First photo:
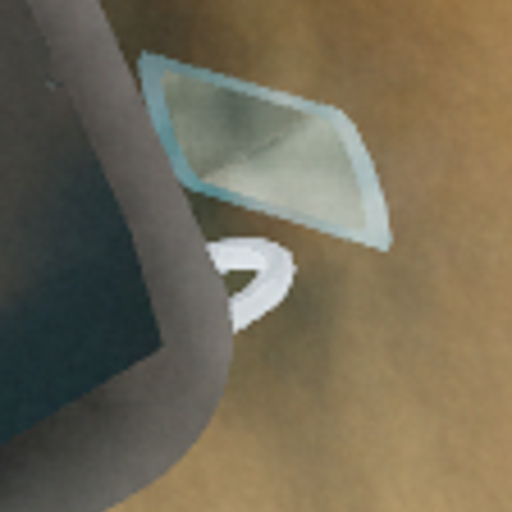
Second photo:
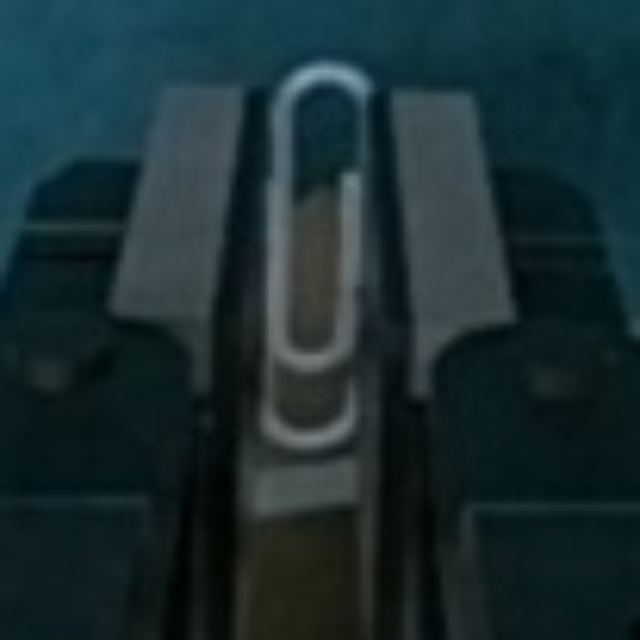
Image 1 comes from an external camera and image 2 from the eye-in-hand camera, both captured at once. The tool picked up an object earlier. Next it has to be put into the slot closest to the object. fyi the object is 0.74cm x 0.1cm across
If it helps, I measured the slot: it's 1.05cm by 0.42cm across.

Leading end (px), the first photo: (283, 251)
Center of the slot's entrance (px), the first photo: (263, 150)
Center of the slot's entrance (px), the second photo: (319, 484)
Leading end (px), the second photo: (309, 447)
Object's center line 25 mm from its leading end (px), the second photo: (318, 108)
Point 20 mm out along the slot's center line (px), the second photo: (268, 219)
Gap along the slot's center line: 1 mm
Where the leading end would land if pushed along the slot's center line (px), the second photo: (310, 457)
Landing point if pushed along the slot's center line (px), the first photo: (301, 241)
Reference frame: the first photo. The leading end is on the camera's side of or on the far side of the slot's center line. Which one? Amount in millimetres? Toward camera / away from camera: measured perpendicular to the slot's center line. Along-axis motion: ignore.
Far side, 1 mm
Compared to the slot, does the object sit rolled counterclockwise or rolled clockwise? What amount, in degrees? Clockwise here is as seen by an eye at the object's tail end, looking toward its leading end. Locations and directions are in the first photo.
Counterclockwise, 5°
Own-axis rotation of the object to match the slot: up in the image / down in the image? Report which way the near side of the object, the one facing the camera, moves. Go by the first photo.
Down
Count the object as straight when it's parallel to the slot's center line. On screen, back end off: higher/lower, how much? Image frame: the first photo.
Higher, 4°
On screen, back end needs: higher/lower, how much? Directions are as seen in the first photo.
Lower, 4°
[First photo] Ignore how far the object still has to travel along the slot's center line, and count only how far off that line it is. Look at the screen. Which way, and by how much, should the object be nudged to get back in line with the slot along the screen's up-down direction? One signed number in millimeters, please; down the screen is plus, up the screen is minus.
-3 mm
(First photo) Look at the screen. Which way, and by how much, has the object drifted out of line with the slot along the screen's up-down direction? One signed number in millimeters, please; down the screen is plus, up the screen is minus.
+3 mm
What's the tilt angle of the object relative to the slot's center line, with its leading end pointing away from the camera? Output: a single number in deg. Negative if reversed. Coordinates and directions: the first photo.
-10
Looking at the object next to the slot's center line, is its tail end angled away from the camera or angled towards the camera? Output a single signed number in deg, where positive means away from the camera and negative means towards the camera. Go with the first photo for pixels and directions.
10
